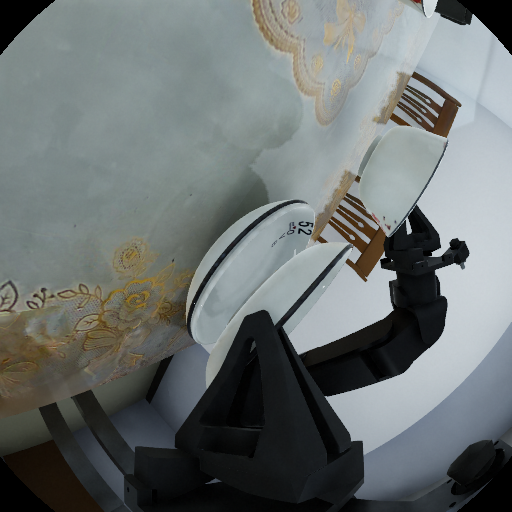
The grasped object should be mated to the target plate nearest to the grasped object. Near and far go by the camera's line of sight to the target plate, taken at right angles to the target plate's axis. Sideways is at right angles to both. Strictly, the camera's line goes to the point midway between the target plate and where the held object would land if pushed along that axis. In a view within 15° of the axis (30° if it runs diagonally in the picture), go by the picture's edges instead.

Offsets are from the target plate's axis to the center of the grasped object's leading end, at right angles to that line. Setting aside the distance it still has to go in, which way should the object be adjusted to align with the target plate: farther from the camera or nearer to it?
Farther
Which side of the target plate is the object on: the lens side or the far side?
the lens side
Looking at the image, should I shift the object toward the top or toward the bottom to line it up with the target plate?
Shift it toward the top of the image.
